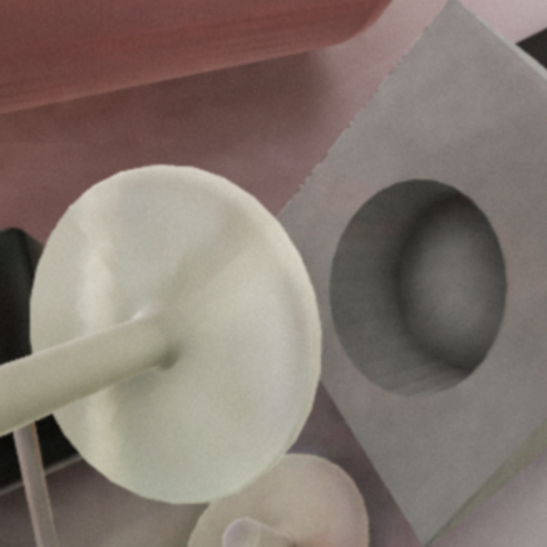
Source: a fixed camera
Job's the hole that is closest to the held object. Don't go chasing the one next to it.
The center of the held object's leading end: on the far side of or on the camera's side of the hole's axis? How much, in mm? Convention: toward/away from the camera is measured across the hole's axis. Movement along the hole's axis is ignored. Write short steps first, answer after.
Leading end at x=177, y=329, hole at x=411, y=284
Gap along the axis ≈ 39.4 mm
Pushed straight in, it lands at x=402, y=301
Its miss has a component of 9.7 px away from the camera
Scale that way ≈ 4.95 px/mm
Offset = 9.7 / 4.95 = 2.0 mm
Answer: Far side, 2.0 mm

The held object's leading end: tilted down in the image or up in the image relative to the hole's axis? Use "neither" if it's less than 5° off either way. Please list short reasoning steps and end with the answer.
Leading end at x=177, y=329
10 mm back along its center line: x=84, y=367
If it were straight, that would be at x=70, y=343
The difference has a component of 25.6 px down in the image
At about 11.77 px/mm, that's 25.6 / 11.77 = 2.2 mm
Its tail end leans asin(2.2 / 10) = 13° that way, so its leading end points up in the image
Answer: Up

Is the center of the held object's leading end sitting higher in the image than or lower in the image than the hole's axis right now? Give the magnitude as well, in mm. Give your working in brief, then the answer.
Leading end at x=177, y=329, hole at x=411, y=284
Gap along the axis ≈ 39.4 mm
Pushed straight in, it lands at x=402, y=301
Its miss has a component of 16.2 px down in the image
Scale that way ≈ 6.11 px/mm
Offset = 16.2 / 6.11 = 2.7 mm
Answer: Lower, 2.7 mm

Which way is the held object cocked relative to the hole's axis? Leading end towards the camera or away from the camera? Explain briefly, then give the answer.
If it were straight, the held object would be seen about 55° from end-on
It's seen about 47° from end-on
Its tail end leans 55 - 47 = 8° towards the camera, so its leading end points away from the camera
Answer: Away

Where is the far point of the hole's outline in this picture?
x=329, y=293

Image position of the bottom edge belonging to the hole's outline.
x=417, y=397

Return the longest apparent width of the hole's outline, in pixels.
217 px

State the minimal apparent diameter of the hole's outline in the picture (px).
176 px

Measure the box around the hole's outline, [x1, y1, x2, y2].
[329, 179, 505, 396]

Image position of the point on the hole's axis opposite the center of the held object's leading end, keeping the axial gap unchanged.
x=190, y=302
